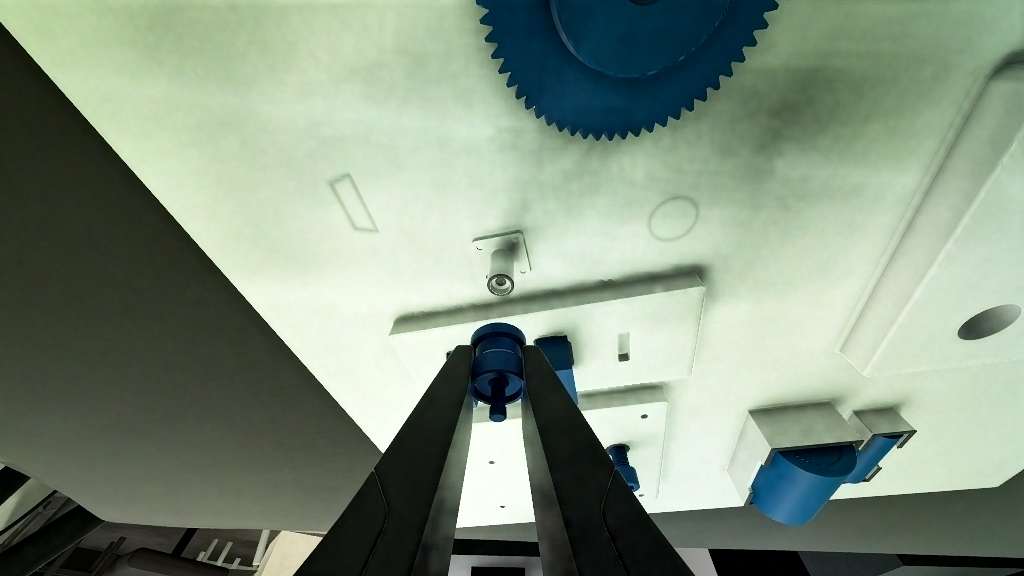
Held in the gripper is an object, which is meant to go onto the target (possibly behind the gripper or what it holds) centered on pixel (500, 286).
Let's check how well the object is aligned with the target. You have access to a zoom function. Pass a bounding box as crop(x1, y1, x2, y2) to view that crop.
crop(370, 230, 600, 460)
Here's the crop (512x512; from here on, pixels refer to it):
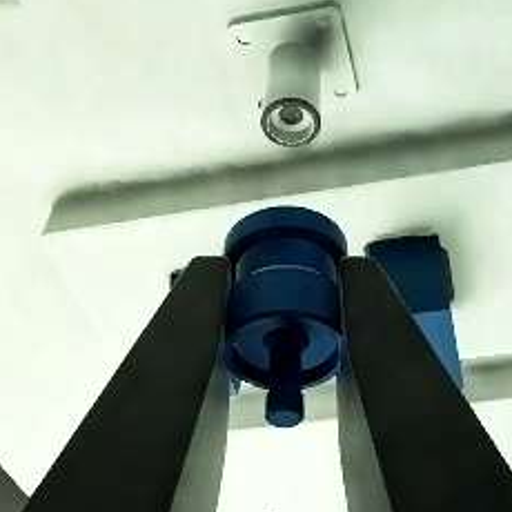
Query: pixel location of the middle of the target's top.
(290, 124)
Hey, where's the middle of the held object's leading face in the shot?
(285, 247)
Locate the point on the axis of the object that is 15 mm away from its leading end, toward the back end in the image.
(284, 353)
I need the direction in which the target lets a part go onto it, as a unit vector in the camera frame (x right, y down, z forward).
[0.00, -0.60, 0.80]
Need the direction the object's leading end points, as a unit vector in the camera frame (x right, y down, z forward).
[-0.02, -0.61, 0.79]
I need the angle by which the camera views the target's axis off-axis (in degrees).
36.7
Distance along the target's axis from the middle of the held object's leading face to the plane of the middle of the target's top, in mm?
20 mm
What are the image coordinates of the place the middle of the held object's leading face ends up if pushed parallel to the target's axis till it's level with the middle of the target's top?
(291, 144)
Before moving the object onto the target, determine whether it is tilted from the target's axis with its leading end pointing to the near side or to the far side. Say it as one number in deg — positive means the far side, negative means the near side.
-0.3
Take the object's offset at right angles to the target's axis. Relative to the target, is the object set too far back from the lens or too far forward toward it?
Too far back from the lens, 3 mm.
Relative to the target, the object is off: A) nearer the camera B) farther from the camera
B
